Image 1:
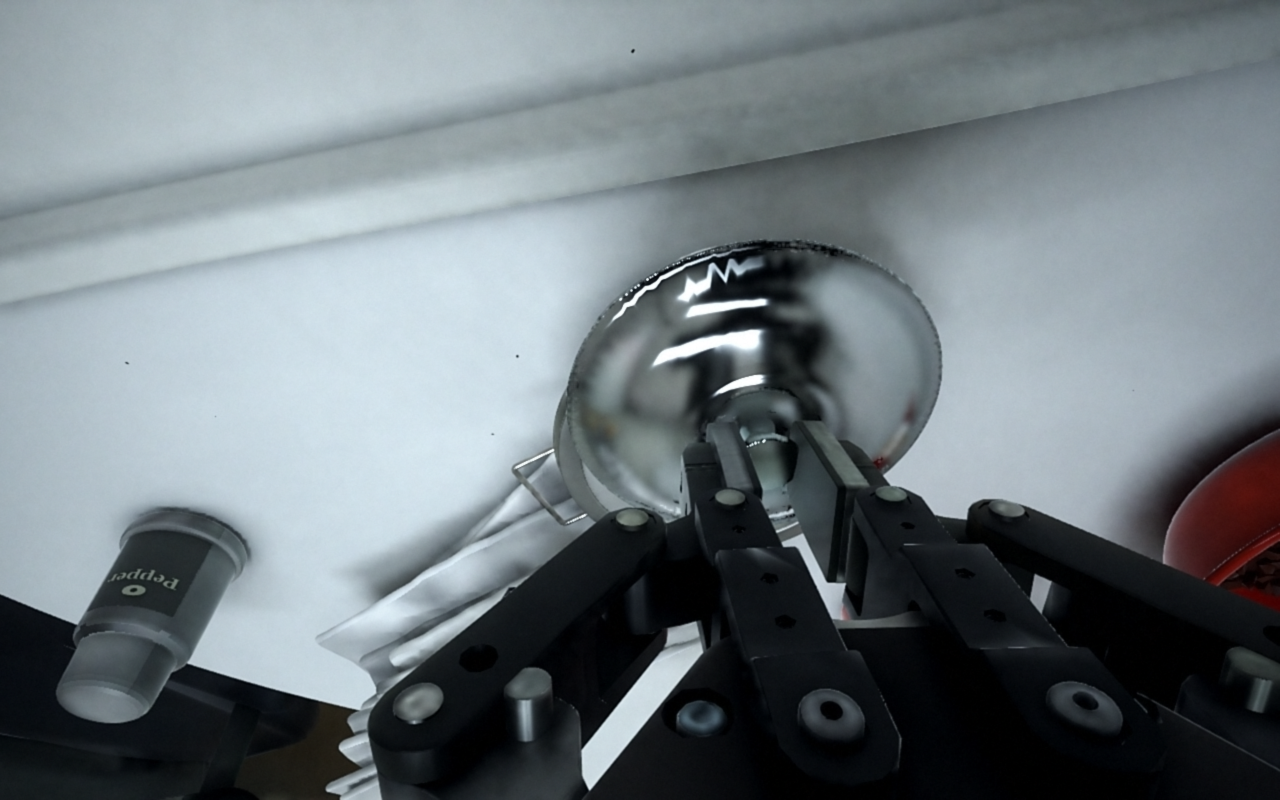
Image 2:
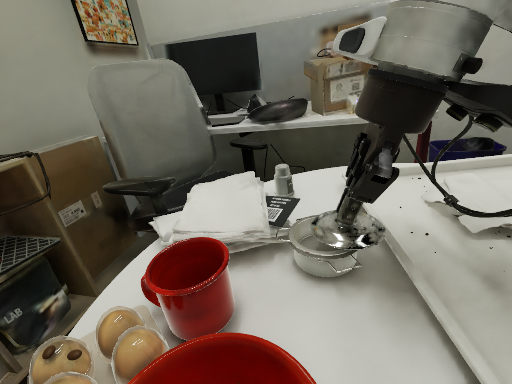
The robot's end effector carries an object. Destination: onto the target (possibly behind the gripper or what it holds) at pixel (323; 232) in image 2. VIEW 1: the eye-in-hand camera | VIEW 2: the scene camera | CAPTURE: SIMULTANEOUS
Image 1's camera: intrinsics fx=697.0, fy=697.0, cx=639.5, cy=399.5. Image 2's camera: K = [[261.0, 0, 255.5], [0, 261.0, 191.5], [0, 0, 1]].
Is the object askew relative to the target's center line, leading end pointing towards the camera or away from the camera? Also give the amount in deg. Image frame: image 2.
0 degrees

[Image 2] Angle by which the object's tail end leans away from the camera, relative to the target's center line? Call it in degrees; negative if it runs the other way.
0

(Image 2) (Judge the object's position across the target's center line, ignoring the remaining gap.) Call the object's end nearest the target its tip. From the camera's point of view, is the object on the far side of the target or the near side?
The near side
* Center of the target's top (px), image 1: (723, 456)
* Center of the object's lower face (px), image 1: (752, 407)
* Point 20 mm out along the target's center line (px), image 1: (733, 507)
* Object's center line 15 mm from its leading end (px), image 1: (761, 447)
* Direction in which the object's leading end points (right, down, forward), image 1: [-0.04, -0.64, 0.77]
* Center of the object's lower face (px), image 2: (345, 227)
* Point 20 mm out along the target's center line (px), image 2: (323, 219)
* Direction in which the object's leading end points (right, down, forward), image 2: [0.11, 0.90, 0.41]
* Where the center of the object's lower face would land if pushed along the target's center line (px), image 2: (345, 234)
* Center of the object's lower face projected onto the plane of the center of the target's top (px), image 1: (745, 381)
